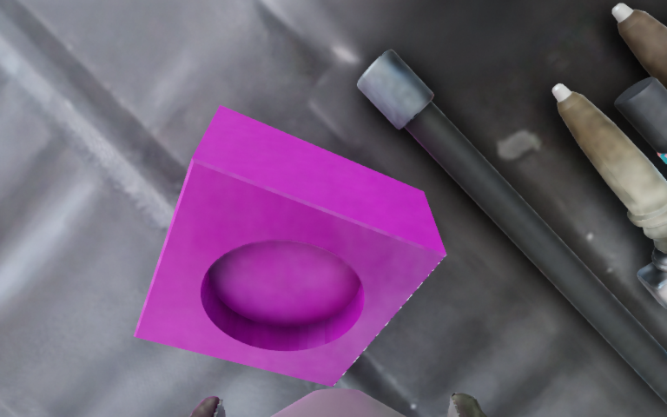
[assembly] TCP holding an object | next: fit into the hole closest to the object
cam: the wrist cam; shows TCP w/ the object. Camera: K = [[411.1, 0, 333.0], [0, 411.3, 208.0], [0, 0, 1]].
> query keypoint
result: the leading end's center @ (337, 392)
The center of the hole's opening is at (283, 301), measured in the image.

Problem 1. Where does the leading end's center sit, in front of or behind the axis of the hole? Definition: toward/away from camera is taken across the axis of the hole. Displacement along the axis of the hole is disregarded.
Behind

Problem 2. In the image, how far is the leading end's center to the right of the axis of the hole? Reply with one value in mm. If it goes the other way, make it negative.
14

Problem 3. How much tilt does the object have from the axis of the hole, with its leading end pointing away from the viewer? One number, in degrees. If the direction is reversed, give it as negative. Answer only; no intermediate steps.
-22.6

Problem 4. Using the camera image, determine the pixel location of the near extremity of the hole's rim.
(282, 239)

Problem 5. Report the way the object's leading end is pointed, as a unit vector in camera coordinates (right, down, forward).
[-0.01, -0.85, 0.52]

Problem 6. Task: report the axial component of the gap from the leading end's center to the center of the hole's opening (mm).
25 mm

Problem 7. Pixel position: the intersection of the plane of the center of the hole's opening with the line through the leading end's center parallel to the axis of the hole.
(334, 306)
